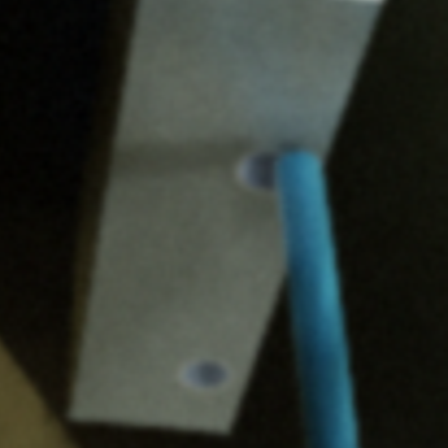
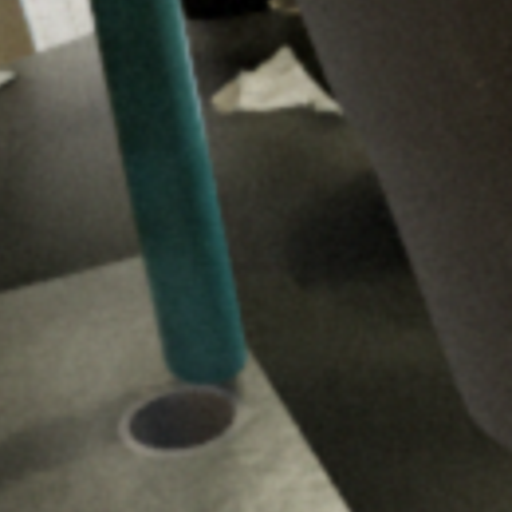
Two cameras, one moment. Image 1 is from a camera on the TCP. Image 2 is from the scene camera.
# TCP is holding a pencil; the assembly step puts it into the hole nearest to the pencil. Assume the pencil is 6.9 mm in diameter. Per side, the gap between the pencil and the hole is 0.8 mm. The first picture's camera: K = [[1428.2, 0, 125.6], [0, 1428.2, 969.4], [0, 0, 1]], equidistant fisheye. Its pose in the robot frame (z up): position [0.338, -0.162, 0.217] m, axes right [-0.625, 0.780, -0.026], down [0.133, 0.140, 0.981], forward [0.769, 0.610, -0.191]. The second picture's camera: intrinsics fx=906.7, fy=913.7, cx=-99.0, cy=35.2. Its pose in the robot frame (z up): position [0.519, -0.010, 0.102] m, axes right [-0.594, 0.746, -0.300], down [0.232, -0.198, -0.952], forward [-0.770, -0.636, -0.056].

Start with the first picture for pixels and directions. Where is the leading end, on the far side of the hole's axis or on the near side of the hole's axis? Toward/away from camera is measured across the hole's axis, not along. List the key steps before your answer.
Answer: The first picture: leading end at (297, 162), hole at (268, 171)
The second picture: leading end at (206, 368), hole at (181, 419)
Let g be the gap along the axis, d the offset away from the first picture's camera, and s the offset to the right in the first picture
s ≈ 4.4 mm
In the first picture it looks -1.4 mm out along the axis: 0.73 g + 0.68 d - 0.01 s = -1.4
In the second picture it looks 3.4 mm out along the axis: 0.87 g - 0.47 d + 0.13 s = 3.4
Solving: g = 1.4 mm, d = -3.5 mm
Answer: Near side
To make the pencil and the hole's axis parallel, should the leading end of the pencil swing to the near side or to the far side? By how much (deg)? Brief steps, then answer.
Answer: Leading end at (297, 162)
30 mm back along its center line: (317, 325)
If it were straight, that would be at (304, 315)
The difference has a component of 11.1 px to the far side
At about 4.21 px/mm, that's 11.1 / 4.21 = 2.6 mm
Its tail end leans asin(2.6 / 30) = 5° that way, so its leading end points to the near side
Answer: Far side, 5°
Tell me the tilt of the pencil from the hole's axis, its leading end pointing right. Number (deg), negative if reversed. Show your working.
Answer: Leading end at (297, 162)
30 mm back along its center line: (317, 325)
If it were straight, that would be at (304, 315)
The difference has a component of 13.2 px right
At about 7.2 px/mm, that's 13.2 / 7.2 = 1.8 mm
Its tail end leans asin(1.8 / 30) = 3° that way, so its leading end points left
Answer: -3
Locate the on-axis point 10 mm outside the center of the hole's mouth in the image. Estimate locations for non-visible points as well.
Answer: (269, 219)
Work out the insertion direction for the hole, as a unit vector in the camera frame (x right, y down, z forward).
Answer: [0.03, -0.98, 0.19]
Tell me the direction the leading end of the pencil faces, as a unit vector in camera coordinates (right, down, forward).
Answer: [-0.04, -0.99, 0.11]
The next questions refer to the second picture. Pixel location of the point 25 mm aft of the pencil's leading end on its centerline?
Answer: (150, 87)
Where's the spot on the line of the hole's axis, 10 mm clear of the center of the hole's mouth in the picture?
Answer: (146, 303)
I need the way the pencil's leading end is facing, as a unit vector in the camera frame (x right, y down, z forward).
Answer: [0.23, 0.96, 0.14]
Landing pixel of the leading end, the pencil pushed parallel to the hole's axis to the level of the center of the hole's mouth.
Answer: (211, 383)
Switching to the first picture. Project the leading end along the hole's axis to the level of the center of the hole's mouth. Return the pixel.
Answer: (296, 155)
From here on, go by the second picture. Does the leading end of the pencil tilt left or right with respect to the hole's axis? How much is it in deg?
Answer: Left, 5°
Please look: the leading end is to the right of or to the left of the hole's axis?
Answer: Right
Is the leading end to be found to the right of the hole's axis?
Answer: Yes
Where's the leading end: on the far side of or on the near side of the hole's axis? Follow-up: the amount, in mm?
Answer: Far side, 4.6 mm
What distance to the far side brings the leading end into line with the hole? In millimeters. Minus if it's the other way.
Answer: -4.6
